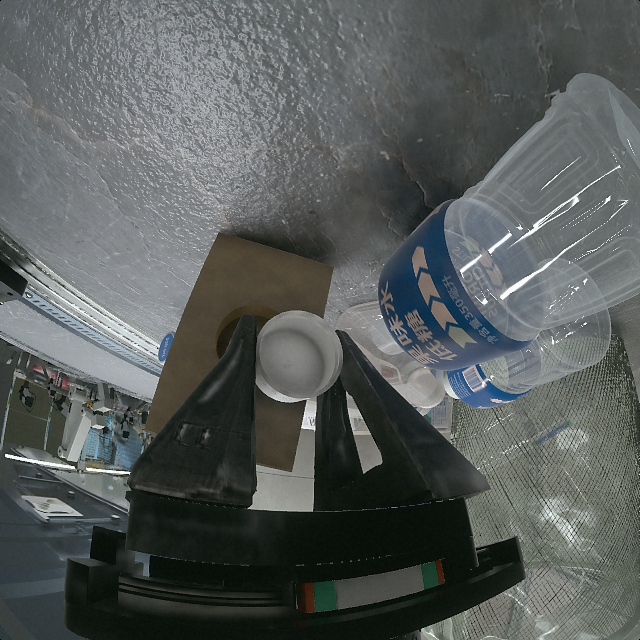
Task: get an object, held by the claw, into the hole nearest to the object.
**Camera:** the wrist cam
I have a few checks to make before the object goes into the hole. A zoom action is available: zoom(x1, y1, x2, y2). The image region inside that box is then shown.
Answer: zoom(160, 280, 380, 500)
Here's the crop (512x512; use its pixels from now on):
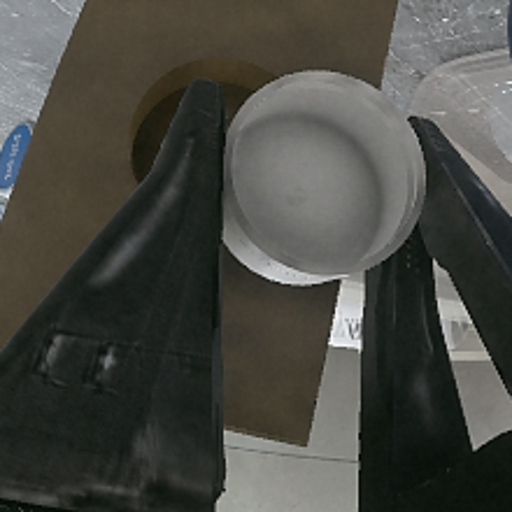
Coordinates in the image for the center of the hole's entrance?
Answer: (222, 143)
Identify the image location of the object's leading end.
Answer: (297, 197)
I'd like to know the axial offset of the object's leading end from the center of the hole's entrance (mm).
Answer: 14.4 mm
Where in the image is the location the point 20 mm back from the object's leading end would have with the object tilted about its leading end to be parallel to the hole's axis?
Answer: (321, 163)
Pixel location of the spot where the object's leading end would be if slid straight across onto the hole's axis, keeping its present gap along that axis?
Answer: (229, 117)
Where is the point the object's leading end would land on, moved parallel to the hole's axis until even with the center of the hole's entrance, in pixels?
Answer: (283, 216)
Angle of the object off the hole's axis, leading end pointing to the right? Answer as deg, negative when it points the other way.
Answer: -3
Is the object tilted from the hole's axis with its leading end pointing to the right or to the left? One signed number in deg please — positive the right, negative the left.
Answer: -3
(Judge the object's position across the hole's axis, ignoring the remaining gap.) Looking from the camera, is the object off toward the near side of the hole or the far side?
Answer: Near side
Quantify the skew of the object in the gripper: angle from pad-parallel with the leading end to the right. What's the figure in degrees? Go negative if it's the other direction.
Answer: 3
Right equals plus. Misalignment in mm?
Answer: 16.1 mm
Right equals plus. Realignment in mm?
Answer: -16.1 mm
